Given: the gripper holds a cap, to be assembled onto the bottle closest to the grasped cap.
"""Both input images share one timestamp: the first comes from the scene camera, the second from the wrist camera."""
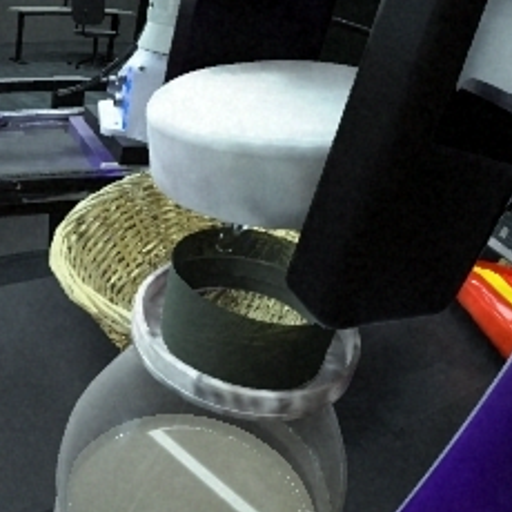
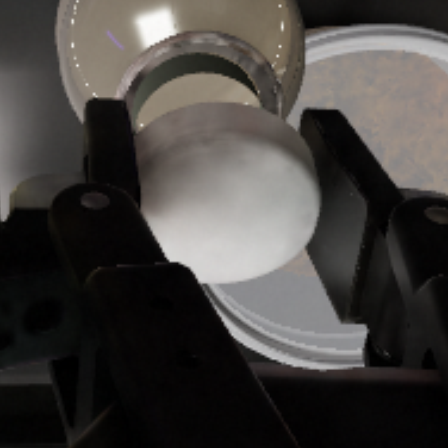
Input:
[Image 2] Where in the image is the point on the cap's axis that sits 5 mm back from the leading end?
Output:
(216, 199)

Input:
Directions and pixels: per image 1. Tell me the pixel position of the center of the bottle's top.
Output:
(253, 312)

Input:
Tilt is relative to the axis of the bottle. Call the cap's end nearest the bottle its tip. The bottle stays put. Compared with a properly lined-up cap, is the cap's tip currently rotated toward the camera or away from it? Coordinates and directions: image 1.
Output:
The tip is rotated 10° away from the camera.

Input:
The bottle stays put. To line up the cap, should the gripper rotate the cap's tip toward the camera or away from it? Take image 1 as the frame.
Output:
Rotate the tip 10° toward the camera.

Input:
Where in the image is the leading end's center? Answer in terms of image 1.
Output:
(293, 159)

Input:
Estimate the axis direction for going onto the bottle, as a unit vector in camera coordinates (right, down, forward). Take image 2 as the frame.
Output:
[0.04, -0.37, 0.93]

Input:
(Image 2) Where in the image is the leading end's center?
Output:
(214, 179)

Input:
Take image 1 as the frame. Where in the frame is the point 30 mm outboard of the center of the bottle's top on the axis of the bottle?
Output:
(311, 118)

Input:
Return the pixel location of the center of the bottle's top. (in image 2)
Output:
(201, 121)

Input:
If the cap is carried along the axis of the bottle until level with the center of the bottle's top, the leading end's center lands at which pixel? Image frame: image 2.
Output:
(200, 124)

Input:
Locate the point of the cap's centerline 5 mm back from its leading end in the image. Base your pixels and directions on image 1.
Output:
(294, 122)

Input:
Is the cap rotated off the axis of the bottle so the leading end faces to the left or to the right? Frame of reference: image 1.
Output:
right

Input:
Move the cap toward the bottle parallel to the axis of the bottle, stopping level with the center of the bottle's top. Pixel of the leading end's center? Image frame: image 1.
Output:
(248, 312)

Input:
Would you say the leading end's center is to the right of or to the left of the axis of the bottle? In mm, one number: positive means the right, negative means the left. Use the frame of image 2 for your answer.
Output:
0
